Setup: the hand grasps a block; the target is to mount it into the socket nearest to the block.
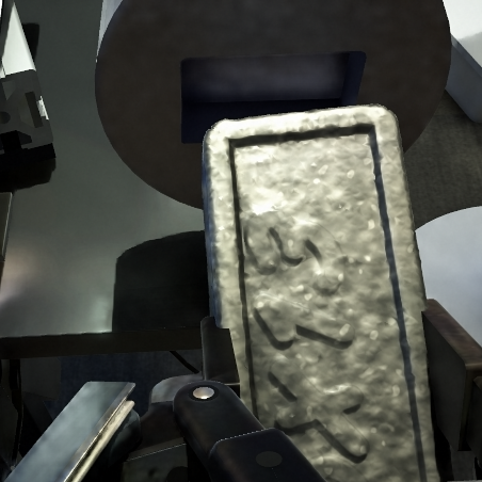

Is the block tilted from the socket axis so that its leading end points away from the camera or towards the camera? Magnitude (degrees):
Towards, 19°

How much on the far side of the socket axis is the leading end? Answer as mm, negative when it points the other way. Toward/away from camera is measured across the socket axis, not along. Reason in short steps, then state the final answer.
Leading end at (290, 134), socket at (267, 100)
Gap along the axis ≈ 25.6 mm
Pushed straight in, it lands at (283, 74)
Its miss has a component of 22.8 px towards the camera
Scale that way ≈ 2.74 px/mm
Offset = 22.8 / 2.74 = 8.3 mm
=> -8.3

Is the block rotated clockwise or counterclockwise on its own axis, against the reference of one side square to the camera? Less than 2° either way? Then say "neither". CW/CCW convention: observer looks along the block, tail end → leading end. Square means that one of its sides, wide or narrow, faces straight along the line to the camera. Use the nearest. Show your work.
Across its leading end, its midline runs from (211, 142) to (371, 127)
Square to the camera, that would run from (212, 148) to (373, 119)
So it's rolled about 10° clockwise
=> Clockwise

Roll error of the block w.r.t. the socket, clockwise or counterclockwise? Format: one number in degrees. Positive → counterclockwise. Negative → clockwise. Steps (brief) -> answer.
Across its leading end, its midline runs from (211, 142) to (371, 127)
Matched to the socket, that would run from (211, 141) to (370, 128)
So it's rolled about 1° counterclockwise
=> 1

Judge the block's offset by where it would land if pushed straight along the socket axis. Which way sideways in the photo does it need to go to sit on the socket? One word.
left

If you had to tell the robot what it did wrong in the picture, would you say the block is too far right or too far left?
I'd say it's too far right.
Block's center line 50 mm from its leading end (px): (311, 308)
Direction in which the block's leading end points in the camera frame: [-0.07, -0.98, 0.20]
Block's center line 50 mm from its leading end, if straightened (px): (308, 281)
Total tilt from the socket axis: 19°
